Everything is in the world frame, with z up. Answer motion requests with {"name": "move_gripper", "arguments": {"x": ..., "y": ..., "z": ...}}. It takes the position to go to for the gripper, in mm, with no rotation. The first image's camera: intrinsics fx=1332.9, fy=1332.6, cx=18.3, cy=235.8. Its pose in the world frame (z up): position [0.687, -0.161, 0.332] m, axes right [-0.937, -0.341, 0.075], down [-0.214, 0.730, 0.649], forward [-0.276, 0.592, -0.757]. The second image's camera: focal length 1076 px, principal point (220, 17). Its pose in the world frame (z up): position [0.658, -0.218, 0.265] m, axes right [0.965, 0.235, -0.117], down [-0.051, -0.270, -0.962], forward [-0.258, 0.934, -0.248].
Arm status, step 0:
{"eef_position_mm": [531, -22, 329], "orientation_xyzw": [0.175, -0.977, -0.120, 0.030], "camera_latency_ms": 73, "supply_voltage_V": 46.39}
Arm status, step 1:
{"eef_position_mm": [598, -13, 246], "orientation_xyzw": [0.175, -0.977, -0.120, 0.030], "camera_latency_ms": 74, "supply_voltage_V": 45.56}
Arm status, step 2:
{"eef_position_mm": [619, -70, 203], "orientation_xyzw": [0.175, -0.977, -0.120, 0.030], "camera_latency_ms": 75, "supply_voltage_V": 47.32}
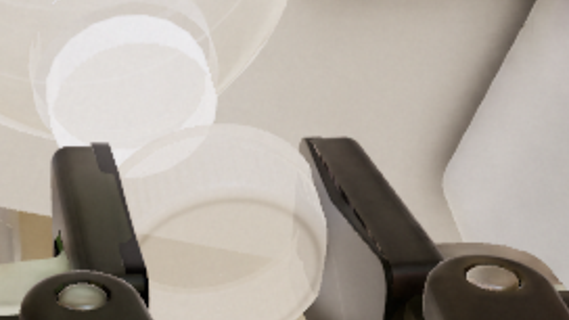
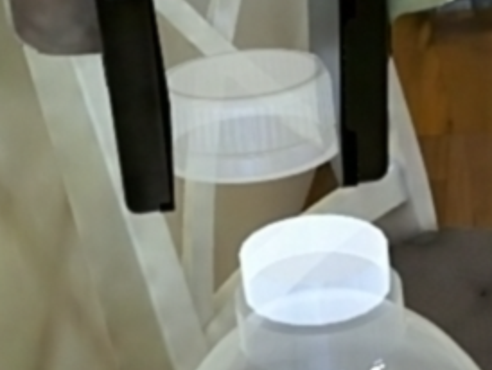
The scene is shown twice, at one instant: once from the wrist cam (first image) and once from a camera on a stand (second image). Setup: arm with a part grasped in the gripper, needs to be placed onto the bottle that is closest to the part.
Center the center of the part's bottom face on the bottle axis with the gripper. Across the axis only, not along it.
{"name": "move_gripper", "arguments": {"x": 627, "y": -72, "z": 203}}

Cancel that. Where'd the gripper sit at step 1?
[598, -13, 246]

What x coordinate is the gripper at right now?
619
